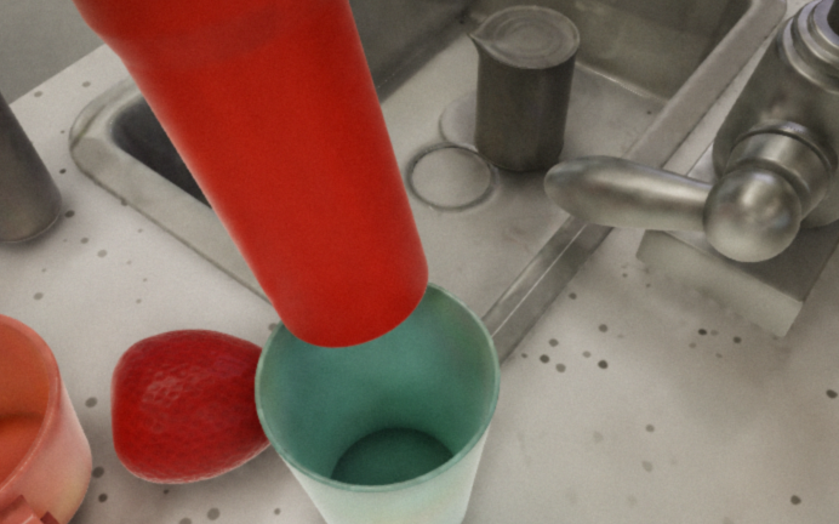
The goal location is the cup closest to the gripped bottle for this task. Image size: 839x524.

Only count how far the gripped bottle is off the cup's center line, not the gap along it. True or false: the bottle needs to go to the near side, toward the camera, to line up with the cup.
True
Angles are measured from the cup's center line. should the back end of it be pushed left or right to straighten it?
right
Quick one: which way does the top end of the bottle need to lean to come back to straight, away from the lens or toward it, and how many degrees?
Toward the lens, 11.2°
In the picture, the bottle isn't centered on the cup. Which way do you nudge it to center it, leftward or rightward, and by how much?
Rightward, 1.8 mm
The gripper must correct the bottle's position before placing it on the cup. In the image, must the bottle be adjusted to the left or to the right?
To the right
